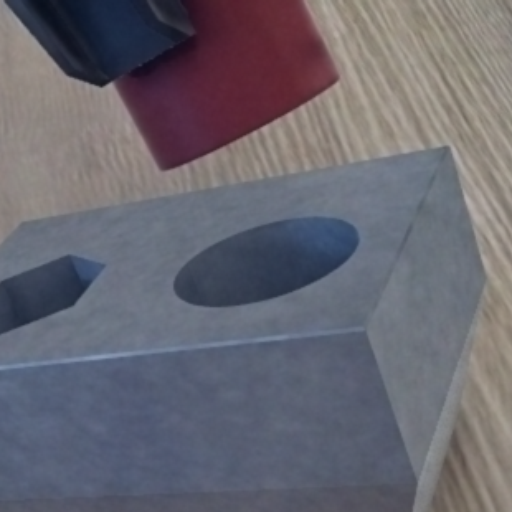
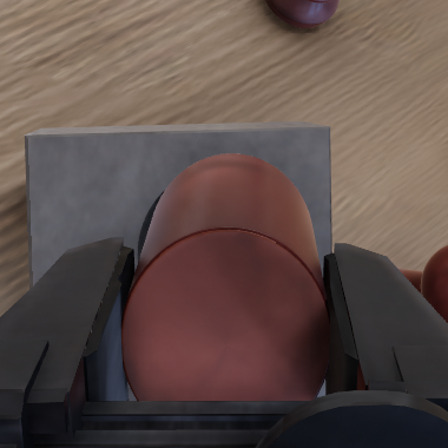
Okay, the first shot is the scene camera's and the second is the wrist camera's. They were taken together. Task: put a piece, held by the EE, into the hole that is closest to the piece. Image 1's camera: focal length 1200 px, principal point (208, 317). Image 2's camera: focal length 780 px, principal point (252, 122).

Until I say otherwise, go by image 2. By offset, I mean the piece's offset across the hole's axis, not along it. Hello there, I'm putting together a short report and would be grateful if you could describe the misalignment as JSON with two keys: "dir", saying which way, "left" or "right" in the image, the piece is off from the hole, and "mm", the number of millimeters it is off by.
{"dir": "right", "mm": 2}
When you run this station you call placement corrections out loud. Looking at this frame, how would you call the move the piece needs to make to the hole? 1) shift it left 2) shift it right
1
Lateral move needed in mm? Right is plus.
-2 mm
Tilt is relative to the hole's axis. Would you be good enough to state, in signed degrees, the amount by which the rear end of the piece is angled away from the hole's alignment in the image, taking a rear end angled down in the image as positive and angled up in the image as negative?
+12.7°
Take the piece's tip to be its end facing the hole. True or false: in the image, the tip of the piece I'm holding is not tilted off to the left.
True
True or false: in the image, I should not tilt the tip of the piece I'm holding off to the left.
False
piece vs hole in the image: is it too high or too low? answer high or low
high
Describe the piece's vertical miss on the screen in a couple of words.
Too far up
